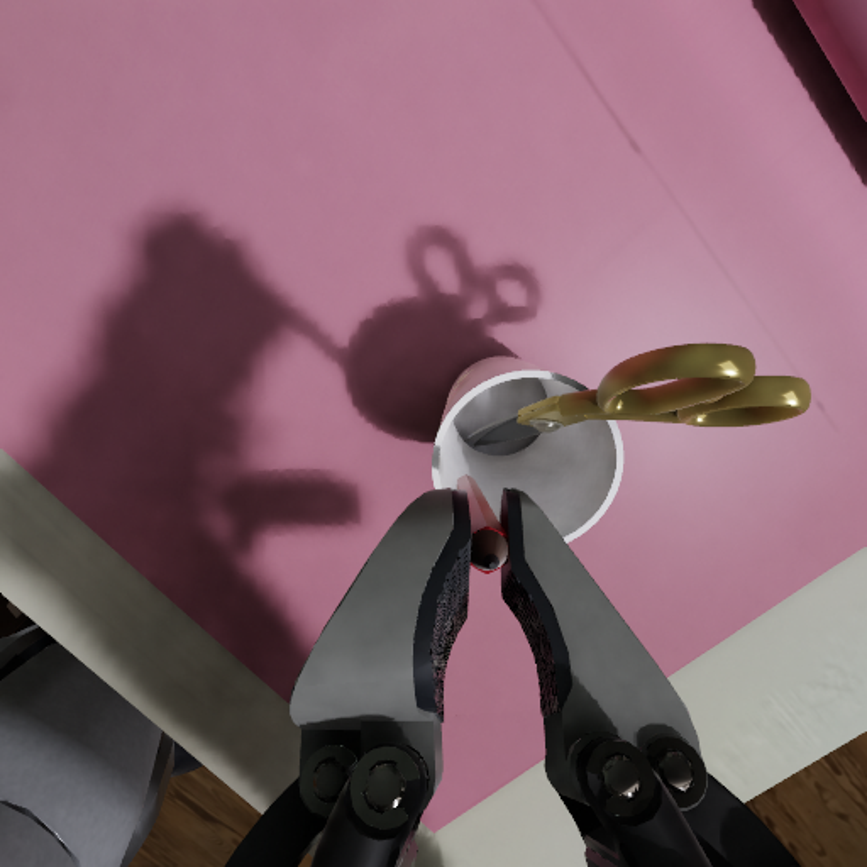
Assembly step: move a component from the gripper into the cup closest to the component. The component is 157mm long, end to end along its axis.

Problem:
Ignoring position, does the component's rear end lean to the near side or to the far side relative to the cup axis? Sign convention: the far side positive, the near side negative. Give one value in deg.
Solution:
-16
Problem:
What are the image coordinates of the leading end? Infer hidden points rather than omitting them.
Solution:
(465, 484)
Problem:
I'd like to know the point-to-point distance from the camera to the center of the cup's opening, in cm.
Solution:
25.9 cm
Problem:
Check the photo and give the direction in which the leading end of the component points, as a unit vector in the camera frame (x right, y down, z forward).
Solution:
[0.03, 0.01, 1.00]
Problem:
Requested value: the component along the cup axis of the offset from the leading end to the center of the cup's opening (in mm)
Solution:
9 mm
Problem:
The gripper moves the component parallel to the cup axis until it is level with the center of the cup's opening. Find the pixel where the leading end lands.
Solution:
(464, 477)
